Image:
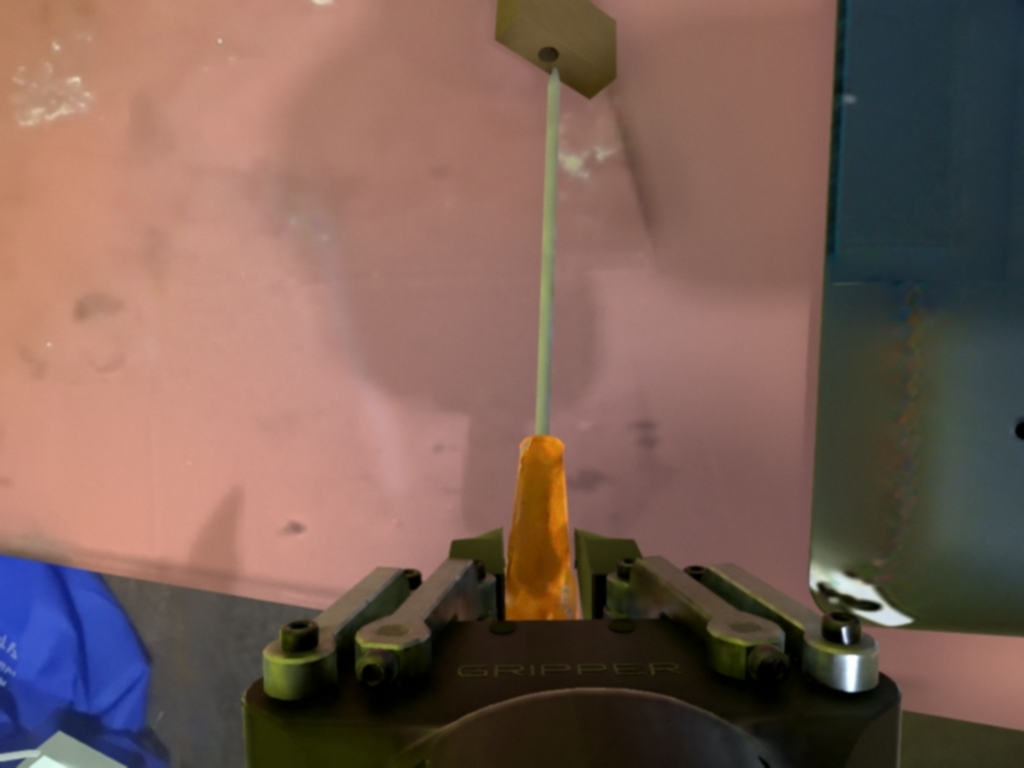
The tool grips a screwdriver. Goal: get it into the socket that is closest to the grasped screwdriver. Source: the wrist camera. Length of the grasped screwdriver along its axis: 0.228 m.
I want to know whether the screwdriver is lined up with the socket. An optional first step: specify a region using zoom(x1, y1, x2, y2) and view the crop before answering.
zoom(510, 30, 620, 140)
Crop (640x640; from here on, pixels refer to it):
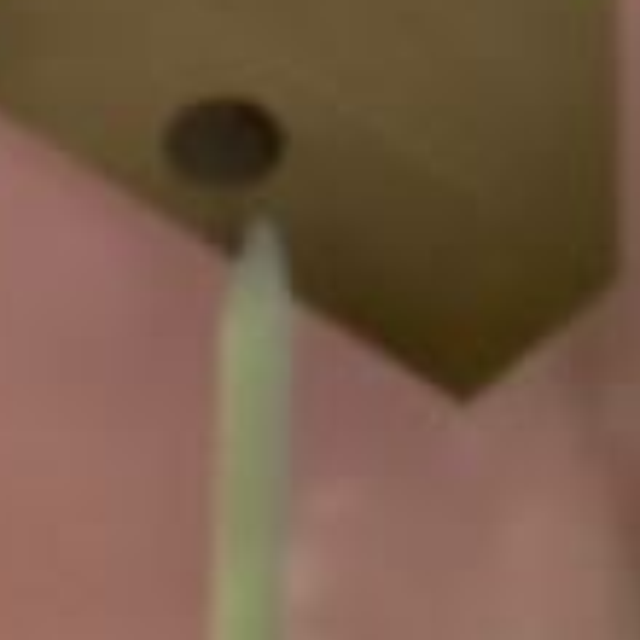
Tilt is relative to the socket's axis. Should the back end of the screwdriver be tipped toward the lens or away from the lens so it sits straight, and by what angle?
Toward the lens, 2°
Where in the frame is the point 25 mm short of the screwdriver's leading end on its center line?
(249, 560)
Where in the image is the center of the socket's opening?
(224, 144)
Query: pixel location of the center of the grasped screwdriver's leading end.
(261, 228)
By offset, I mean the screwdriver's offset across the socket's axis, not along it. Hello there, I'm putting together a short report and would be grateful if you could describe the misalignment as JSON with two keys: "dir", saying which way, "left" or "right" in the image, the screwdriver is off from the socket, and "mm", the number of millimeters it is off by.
{"dir": "right", "mm": 2}
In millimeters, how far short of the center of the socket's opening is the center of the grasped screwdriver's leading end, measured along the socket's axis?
5 mm
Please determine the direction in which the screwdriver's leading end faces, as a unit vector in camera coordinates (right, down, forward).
[0.05, -0.93, 0.38]
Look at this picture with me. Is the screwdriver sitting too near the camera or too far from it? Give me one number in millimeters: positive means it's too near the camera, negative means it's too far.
-2 mm
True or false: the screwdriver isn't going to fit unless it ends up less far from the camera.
True
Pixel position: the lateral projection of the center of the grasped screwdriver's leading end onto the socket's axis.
(221, 207)
